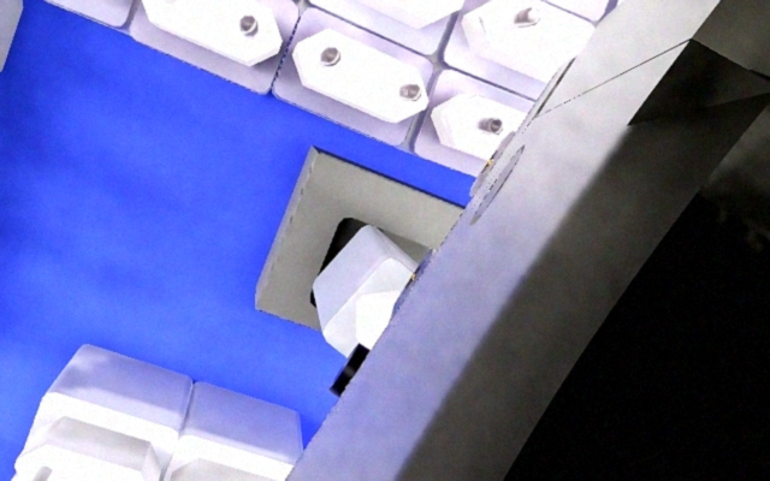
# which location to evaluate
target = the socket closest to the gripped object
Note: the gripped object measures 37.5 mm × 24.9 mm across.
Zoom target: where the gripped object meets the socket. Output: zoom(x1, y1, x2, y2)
zoom(220, 110, 550, 440)
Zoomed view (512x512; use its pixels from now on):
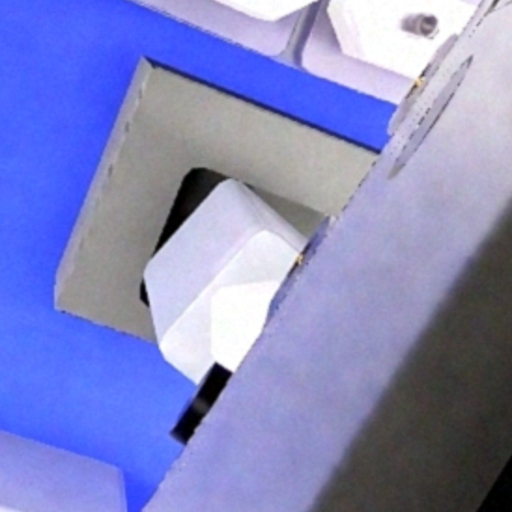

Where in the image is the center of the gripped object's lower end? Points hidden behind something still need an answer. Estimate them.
(259, 287)

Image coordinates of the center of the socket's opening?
(262, 269)

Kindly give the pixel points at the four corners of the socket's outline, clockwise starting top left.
(189, 161), (388, 237), (331, 372), (133, 302)

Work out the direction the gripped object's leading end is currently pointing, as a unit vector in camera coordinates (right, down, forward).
[-0.15, -0.20, 0.97]

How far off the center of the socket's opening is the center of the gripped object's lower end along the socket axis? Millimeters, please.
9.5 mm

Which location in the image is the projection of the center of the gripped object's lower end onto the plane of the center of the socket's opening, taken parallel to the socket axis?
(251, 275)

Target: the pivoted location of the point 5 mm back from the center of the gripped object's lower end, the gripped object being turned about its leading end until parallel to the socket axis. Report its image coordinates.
(263, 294)

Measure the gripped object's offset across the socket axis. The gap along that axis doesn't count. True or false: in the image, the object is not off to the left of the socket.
False

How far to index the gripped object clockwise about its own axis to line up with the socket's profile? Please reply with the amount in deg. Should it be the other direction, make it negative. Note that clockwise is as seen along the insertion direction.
-20

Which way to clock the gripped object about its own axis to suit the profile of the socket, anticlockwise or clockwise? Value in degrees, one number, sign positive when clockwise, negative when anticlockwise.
-20

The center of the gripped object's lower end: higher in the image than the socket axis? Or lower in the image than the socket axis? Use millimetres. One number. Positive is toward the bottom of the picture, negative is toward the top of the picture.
1.0

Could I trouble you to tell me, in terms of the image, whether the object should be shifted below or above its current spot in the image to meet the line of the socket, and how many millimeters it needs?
Above, 1.0 mm
